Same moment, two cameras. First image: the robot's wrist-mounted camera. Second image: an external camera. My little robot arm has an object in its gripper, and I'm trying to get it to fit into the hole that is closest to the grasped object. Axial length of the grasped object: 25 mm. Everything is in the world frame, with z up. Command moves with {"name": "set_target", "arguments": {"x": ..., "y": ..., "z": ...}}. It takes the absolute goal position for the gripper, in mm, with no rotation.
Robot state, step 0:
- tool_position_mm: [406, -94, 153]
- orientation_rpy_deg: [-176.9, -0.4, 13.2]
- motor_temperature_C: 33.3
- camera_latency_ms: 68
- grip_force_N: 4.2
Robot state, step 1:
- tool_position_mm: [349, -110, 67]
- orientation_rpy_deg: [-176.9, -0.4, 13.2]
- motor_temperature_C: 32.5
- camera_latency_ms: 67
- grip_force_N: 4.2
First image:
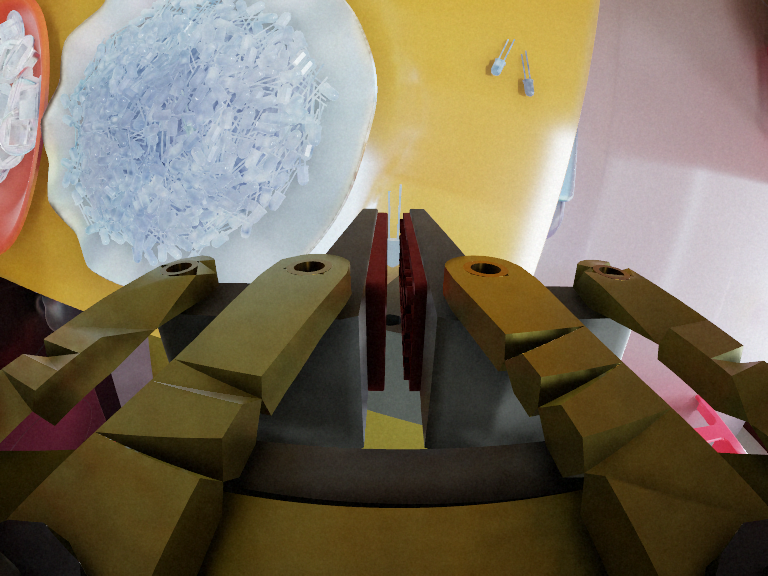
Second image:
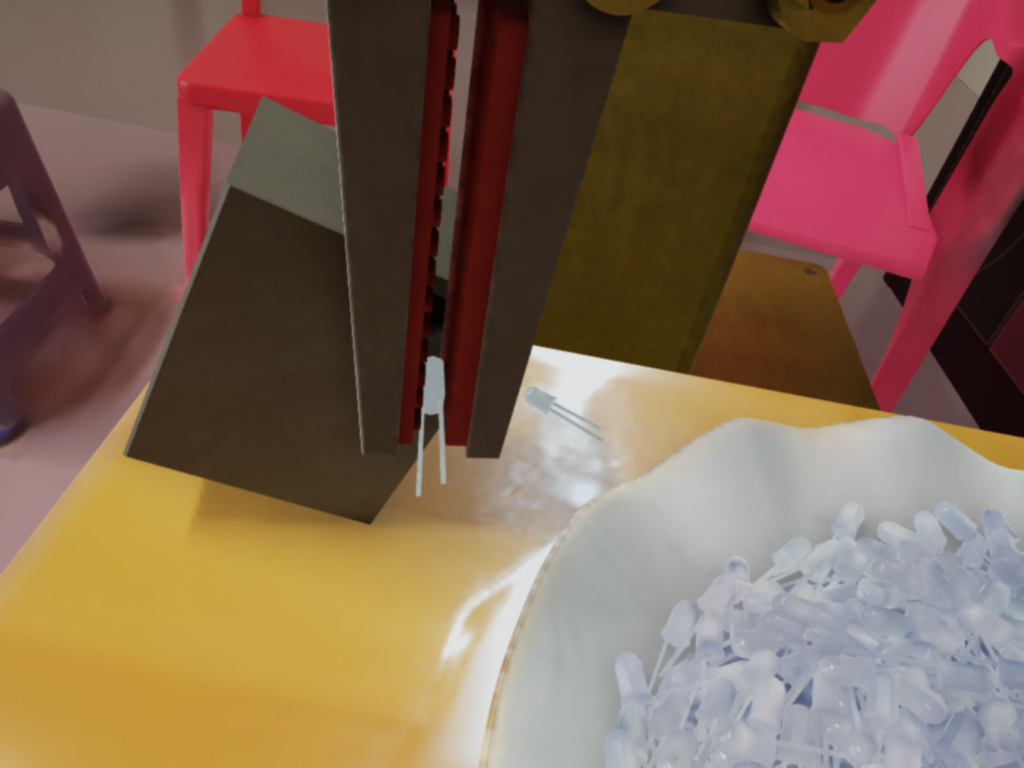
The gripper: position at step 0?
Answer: [406, -94, 153]
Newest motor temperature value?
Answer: 32.5 C
